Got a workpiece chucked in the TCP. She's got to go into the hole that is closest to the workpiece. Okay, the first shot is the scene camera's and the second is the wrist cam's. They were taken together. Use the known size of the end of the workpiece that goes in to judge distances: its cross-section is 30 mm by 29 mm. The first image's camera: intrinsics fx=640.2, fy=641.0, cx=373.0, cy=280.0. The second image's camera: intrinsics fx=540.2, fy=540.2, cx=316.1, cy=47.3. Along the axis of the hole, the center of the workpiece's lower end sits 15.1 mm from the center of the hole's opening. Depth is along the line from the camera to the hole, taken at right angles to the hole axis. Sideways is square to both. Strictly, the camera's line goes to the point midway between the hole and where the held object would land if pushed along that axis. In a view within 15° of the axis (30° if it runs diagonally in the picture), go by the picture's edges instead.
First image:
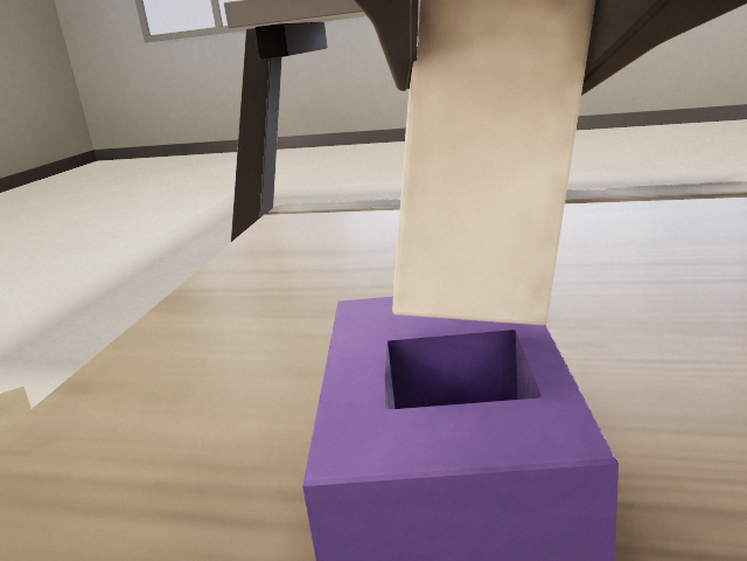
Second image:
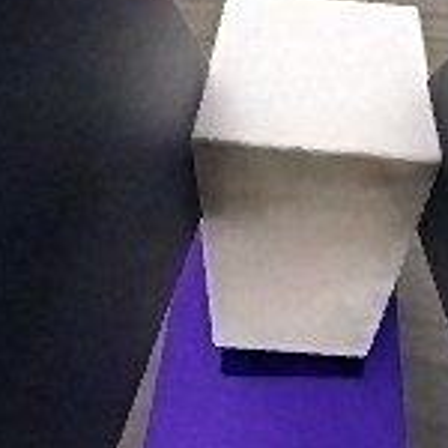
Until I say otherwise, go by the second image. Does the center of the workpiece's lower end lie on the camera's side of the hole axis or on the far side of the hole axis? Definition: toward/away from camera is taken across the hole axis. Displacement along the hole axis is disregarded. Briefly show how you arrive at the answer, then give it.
The second image: lower end at (296, 279), hole at (294, 301)
The first image: lower end at (462, 302), hole at (455, 366)
Let g be the gap along the axis, d the offset away from the second image's camera, and s the offset to the right in the second image
s ≈ 2.1 mm
In the second image it looks 3.7 mm out along the axis: 0.31 g + 0.95 d - 0.02 s = 3.7
In the first image it looks 13.2 mm out along the axis: 0.87 g + 0.43 d + 0.23 s = 13.2
Solving: g = 15.1 mm, d = -1.0 mm
So: camera's side
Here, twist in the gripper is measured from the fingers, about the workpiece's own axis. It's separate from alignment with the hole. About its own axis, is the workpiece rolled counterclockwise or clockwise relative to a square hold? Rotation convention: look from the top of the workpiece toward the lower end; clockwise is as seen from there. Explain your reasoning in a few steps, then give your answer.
Across its lower end, its midline runs from (226, 272) to (365, 285)
Square in the fingers, that would run from (225, 274) to (365, 283)
So it's rolled about 2° clockwise
So: clockwise
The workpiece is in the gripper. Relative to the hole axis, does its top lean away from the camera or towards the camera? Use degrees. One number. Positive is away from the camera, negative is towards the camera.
+1
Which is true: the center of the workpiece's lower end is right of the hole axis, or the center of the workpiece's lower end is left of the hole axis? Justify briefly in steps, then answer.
Lower end at (296, 279), hole at (294, 301)
Gap along the axis ≈ 15.1 mm
Pushed straight in, it lands at (304, 301)
Its miss has a component of 9.5 px right
Scale that way ≈ 4.45 px/mm
Offset = 9.5 / 4.45 = 2.1 mm
So: right
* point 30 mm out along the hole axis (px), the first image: (446, 235)
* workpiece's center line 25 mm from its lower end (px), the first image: (478, 182)
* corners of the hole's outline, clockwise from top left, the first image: (385, 340), (515, 329), (543, 397), (384, 410)
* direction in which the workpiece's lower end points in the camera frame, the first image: [-0.09, 0.96, 0.26]
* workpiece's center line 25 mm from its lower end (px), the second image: (306, 215)
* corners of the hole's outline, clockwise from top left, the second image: (236, 238), (360, 236), (364, 377), (218, 376)
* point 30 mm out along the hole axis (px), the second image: (273, 252)
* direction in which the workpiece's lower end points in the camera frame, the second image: [-0.10, 0.74, 0.66]
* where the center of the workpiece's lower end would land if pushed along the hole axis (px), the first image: (466, 365)
